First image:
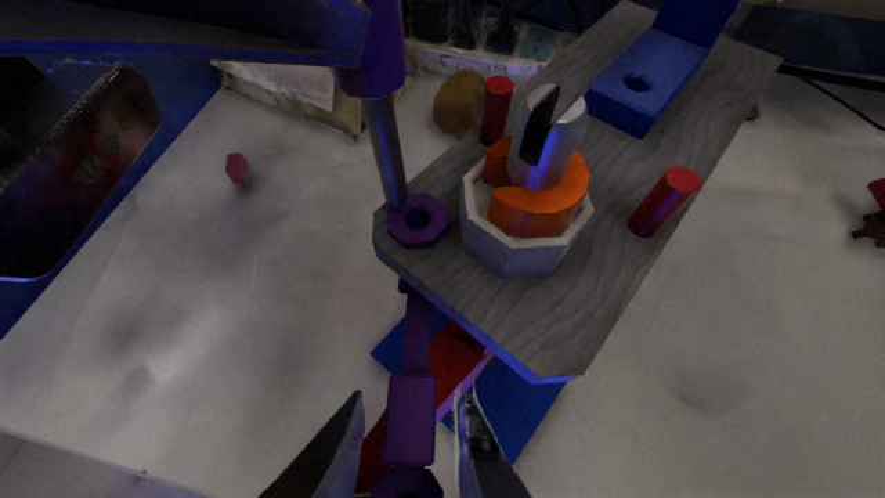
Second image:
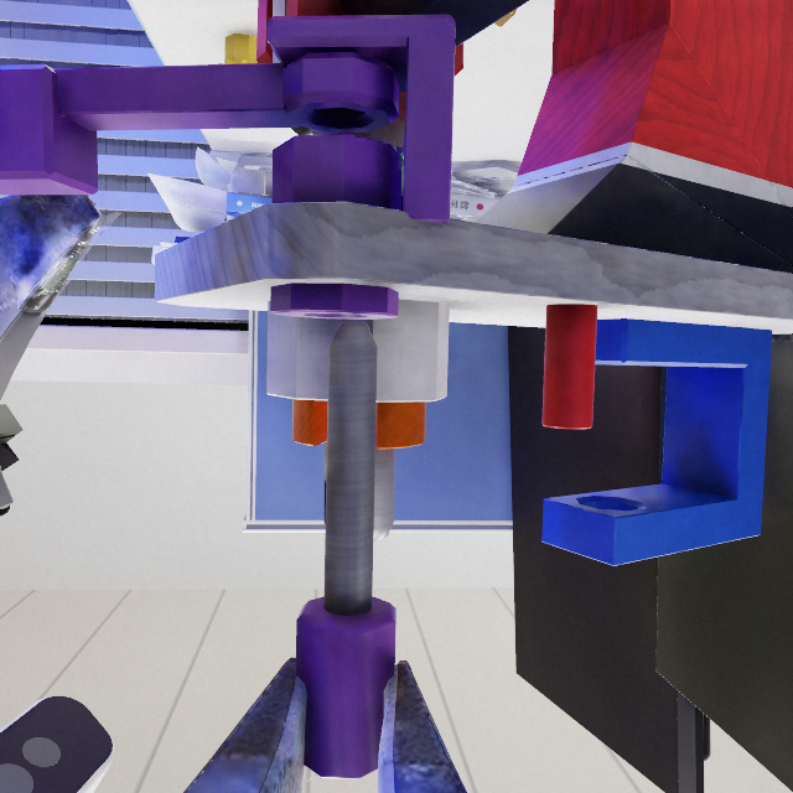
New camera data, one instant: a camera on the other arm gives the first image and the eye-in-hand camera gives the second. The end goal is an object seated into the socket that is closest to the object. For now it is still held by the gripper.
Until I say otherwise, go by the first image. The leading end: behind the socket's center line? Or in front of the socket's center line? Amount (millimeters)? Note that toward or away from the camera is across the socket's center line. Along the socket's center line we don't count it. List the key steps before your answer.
The first image: leading end at (398, 203), socket at (417, 216)
The second image: leading end at (353, 322), socket at (335, 315)
Let g be the gap along the axis, d the offset away from the first image's camera, and s the offset to the right in the first image
s ≈ -5.2 mm
In the first image it looks 4.6 mm out along the axis: 0.58 g + 0.82 d + 0.03 s = 4.6
In the second image it looks 0.9 mm out along the axis: 1.0 g - 0.02 d + 0.05 s = 0.9
Solving: g = 1.3 mm, d = 4.9 mm
Final answer: behind, 4.9 mm
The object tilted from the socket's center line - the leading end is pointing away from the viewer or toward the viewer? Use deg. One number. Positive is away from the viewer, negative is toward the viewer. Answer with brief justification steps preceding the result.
Leading end at (398, 203)
30 mm back along its center line: (381, 124)
If it were straight, that would be at (384, 124)
The difference has a component of 0.8 px away from the viewer
At about 2.96 px/mm, that's 0.8 / 2.96 = 0.3 mm
Its back end leans asin(0.3 / 30) = 1° that way, so its leading end points toward the viewer
Final answer: -1
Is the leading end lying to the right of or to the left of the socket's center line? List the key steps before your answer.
Leading end at (398, 203), socket at (417, 216)
Gap along the axis ≈ 1.2 mm
Pushed straight in, it lands at (398, 205)
Its miss has a component of 17.2 px to the left
Scale that way ≈ 3.28 px/mm
Offset = 17.2 / 3.28 = 5.2 mm
Final answer: left
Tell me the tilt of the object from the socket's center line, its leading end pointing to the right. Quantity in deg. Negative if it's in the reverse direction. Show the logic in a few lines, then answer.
Leading end at (398, 203)
30 mm back along its center line: (381, 124)
If it were straight, that would be at (384, 124)
The difference has a component of 2.6 px to the left
At about 4.33 px/mm, that's 2.6 / 4.33 = 0.6 mm
Its back end leans asin(0.6 / 30) = 1° that way, so its leading end points to the right
Final answer: 1
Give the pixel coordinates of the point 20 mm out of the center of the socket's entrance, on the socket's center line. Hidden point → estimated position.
(412, 171)
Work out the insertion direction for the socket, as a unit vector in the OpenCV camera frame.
[0.00, 0.50, 0.87]
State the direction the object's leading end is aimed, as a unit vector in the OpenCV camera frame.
[0.02, 0.50, 0.86]
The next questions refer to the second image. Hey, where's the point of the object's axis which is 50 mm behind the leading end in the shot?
(346, 666)
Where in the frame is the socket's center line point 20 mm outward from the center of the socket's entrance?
(332, 446)
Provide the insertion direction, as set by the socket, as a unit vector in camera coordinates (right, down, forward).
[0.03, -1.00, -0.06]
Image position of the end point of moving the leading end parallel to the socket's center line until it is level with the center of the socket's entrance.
(353, 313)
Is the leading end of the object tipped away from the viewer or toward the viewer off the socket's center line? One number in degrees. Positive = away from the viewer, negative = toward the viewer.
1
